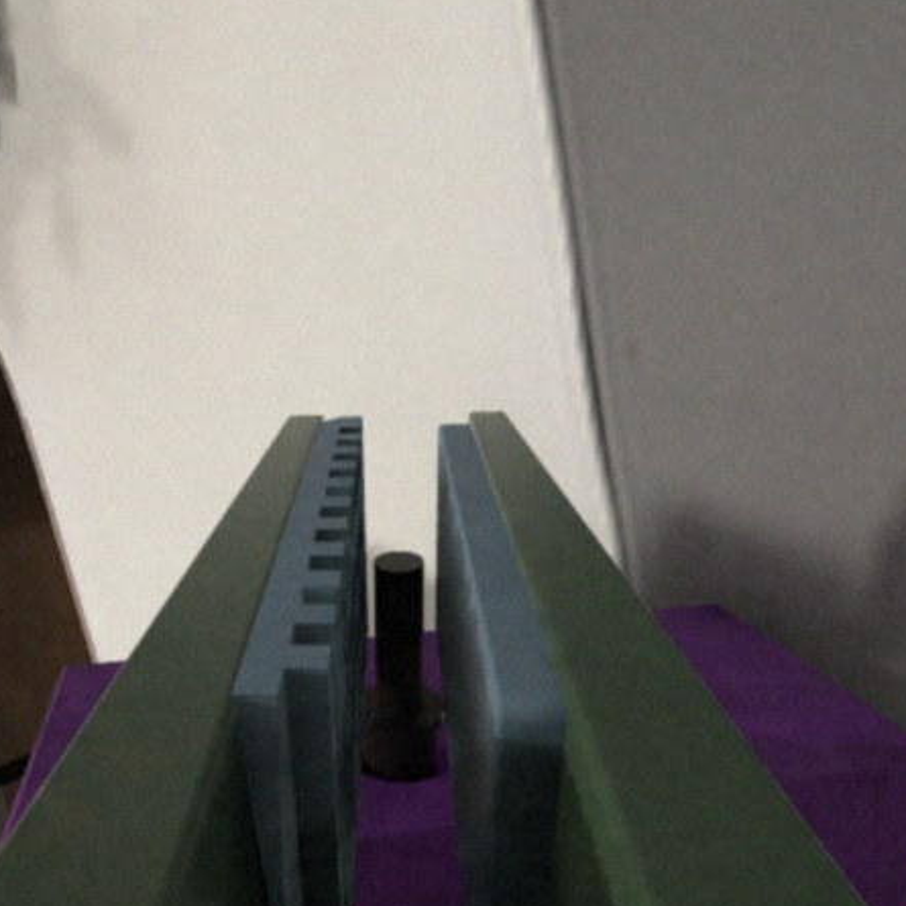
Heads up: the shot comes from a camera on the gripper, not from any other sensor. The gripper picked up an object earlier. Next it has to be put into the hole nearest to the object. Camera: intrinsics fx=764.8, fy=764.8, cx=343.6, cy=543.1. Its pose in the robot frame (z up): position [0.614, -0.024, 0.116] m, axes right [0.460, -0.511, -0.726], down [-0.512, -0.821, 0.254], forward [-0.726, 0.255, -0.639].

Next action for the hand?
Swing the object's back end 3 degrees away from the camera, pivoting on its leading end. Move the object 2 mm away from the camera. Then guide it straight in.

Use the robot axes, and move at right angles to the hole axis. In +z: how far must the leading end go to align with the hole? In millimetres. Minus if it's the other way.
-1

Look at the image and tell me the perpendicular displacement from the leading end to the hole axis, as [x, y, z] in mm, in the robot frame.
[-0.7, 0.7, -1.2]

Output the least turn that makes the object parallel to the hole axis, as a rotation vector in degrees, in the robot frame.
[-2, 2, 2]

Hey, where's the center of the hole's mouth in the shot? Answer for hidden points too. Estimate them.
(400, 746)

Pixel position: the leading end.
(399, 751)

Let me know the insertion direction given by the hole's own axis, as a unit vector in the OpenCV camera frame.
[0.02, 0.94, 0.35]

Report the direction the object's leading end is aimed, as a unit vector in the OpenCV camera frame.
[0.03, 0.92, 0.39]

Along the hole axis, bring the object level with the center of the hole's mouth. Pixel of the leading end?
(399, 755)

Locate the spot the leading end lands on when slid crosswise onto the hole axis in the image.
(400, 742)
